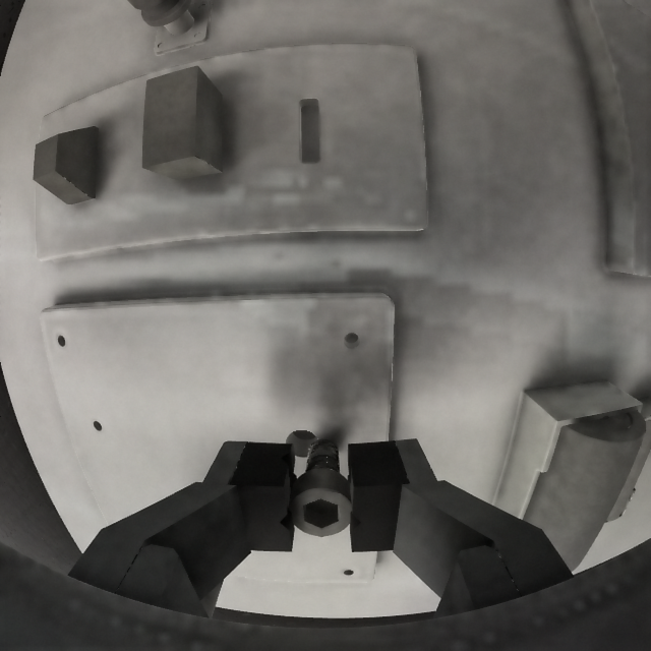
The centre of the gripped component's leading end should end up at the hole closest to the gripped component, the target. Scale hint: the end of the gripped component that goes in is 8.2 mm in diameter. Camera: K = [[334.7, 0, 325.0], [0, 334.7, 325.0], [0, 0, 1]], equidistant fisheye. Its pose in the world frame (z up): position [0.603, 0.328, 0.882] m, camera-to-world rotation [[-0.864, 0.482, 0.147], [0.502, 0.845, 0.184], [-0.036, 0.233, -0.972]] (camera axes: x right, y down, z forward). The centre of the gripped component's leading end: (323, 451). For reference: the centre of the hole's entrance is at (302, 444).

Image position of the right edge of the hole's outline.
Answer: (319, 446)

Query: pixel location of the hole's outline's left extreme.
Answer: (286, 441)

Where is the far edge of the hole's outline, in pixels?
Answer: (301, 457)

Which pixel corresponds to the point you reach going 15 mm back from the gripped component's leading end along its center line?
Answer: (322, 479)

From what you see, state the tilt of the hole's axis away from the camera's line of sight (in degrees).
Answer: 34

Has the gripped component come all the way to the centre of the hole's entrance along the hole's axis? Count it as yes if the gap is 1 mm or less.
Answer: yes

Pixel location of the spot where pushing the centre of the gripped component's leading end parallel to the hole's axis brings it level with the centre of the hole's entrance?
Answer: (323, 449)

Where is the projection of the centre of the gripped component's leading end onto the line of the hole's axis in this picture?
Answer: (302, 445)

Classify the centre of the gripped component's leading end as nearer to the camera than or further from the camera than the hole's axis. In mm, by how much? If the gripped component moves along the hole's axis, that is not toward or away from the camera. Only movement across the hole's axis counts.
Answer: 1.1 mm further

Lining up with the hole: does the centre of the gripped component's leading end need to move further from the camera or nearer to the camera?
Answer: nearer

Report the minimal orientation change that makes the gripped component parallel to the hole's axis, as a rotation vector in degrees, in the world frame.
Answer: [-7, 5, 0]

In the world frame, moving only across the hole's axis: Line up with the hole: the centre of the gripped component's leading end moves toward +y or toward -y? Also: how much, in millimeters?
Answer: 4.4 mm -y

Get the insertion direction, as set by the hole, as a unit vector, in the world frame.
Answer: [0.00, 0.00, -1.00]

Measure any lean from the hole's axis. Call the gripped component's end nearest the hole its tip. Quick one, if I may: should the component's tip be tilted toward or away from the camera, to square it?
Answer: Toward

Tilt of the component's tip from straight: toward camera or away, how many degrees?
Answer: Away, 8°

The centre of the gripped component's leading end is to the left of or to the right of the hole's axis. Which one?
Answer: right

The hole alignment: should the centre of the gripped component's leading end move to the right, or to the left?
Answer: left
